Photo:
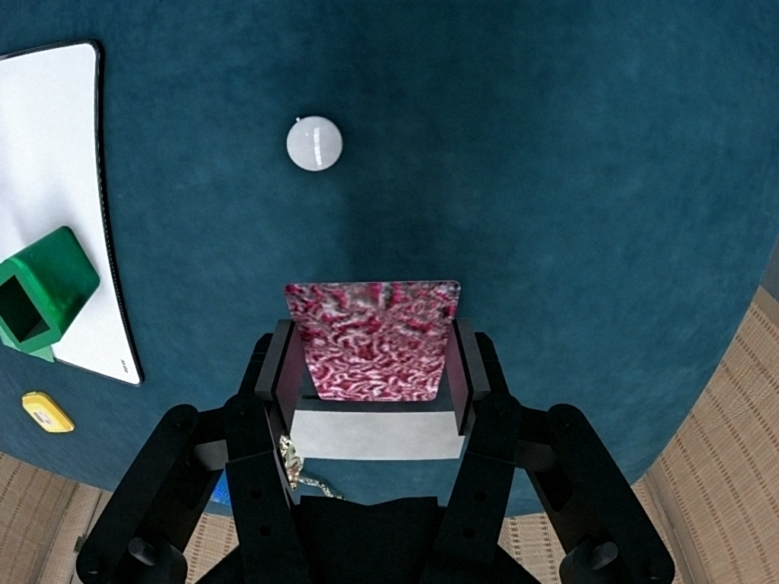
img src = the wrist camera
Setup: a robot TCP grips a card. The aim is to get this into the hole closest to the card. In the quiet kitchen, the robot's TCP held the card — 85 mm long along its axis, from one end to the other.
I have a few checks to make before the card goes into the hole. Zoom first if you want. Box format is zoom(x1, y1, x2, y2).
zoom(220, 170, 490, 440)
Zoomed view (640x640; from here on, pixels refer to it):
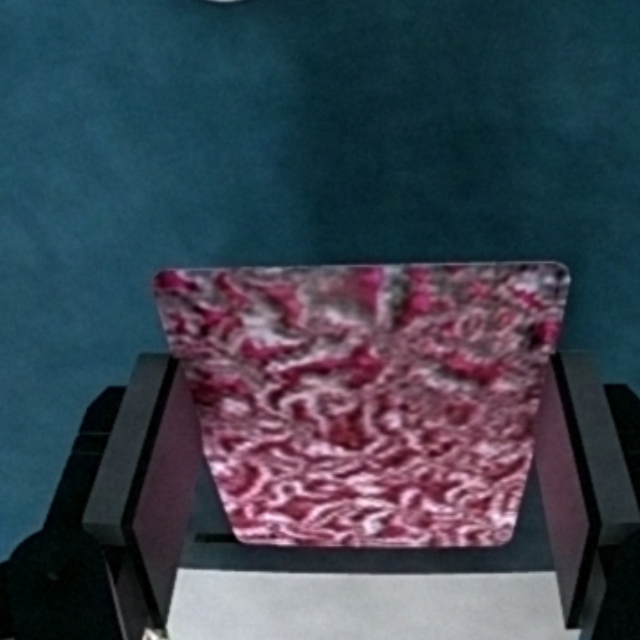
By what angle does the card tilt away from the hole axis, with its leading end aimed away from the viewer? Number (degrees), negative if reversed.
15
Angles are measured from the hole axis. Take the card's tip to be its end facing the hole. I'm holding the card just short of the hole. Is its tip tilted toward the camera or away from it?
Away from the camera.
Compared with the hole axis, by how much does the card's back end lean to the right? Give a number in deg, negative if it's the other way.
-1
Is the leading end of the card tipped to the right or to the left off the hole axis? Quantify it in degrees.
1° right
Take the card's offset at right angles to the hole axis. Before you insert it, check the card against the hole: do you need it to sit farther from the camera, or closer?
Farther
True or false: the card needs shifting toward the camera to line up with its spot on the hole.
False
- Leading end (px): (373,545)
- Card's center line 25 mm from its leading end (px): (370,489)
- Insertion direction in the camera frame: [0.00, 0.83, 0.56]
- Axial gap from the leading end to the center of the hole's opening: 5.0 mm
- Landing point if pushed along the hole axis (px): (373,560)
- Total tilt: 15°
